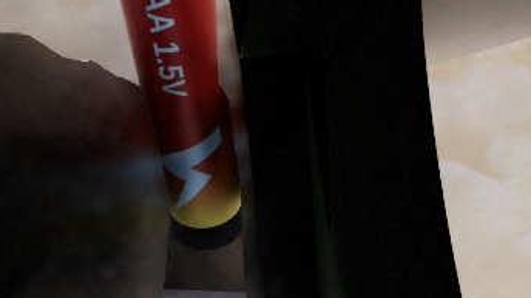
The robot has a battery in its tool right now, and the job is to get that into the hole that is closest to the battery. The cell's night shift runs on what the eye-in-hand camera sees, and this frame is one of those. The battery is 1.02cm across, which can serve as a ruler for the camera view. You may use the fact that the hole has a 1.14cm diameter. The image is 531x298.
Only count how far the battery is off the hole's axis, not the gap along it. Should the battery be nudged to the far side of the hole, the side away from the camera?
Yes
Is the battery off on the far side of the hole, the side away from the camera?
No
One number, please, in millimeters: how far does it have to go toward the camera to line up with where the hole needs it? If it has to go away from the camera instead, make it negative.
-2 mm
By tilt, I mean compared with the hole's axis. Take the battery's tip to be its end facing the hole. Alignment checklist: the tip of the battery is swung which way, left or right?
right
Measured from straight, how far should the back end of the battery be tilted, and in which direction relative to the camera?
1.9°, toward the camera
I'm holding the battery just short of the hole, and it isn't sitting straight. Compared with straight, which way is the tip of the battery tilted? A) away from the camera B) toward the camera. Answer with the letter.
B
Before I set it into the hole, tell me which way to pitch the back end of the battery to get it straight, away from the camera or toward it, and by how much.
Toward the camera by 1.9°
